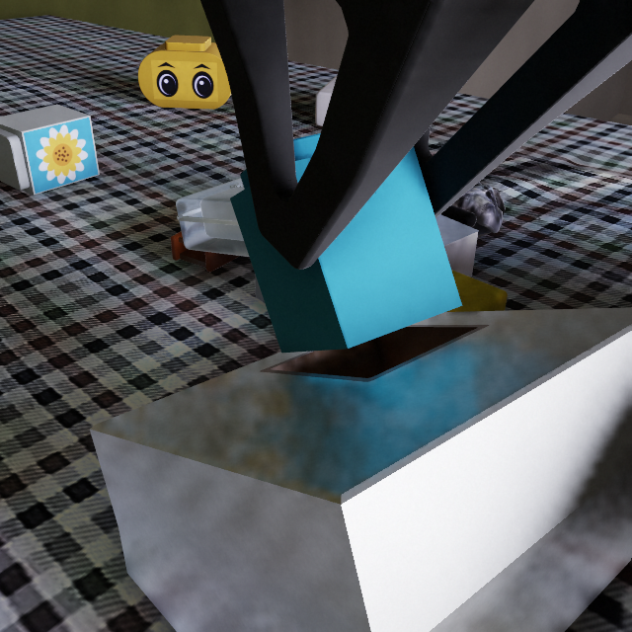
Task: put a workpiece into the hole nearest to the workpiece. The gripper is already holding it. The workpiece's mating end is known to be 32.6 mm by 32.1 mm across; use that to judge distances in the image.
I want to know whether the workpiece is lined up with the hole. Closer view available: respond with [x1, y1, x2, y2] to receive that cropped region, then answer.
[120, 100, 510, 490]
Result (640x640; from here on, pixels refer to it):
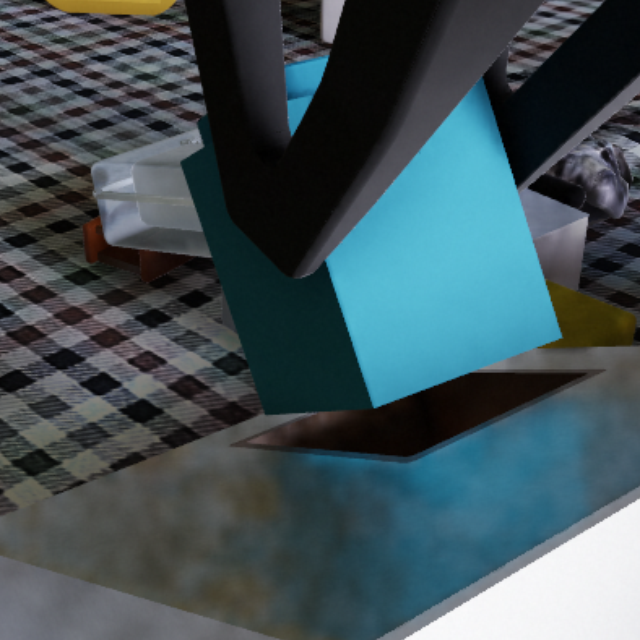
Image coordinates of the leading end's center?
(408, 379)
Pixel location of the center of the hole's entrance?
(413, 408)
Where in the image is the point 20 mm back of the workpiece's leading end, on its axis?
(367, 242)
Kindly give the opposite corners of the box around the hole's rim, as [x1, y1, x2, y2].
[241, 372, 592, 457]
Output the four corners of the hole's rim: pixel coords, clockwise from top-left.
(241, 443), (416, 372), (592, 372), (410, 457)
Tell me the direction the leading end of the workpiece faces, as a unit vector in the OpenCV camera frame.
[0.29, 0.95, 0.07]
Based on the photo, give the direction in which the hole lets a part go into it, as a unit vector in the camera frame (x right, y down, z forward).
[0.22, 0.96, 0.16]
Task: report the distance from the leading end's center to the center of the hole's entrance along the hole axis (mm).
4
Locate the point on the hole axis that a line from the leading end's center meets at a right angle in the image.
(407, 379)
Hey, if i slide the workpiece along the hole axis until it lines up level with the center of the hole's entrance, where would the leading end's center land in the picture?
(415, 407)
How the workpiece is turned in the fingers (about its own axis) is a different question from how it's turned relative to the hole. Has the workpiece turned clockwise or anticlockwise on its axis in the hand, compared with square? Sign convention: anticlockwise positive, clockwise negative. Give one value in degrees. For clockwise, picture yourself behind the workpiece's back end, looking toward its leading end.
-7
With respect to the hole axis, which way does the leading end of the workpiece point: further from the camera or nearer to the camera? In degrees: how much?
5° nearer
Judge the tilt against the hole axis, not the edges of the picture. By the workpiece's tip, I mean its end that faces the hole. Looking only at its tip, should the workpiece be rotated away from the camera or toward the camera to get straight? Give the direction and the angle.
Away from the camera, 5°
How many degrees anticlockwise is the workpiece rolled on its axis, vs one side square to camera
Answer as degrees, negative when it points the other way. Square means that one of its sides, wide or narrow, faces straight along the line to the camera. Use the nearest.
32
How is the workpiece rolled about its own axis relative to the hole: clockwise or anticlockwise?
clockwise
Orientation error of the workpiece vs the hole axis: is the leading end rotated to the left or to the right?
right
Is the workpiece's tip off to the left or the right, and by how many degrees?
The right, 4°
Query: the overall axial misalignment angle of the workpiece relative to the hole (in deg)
6
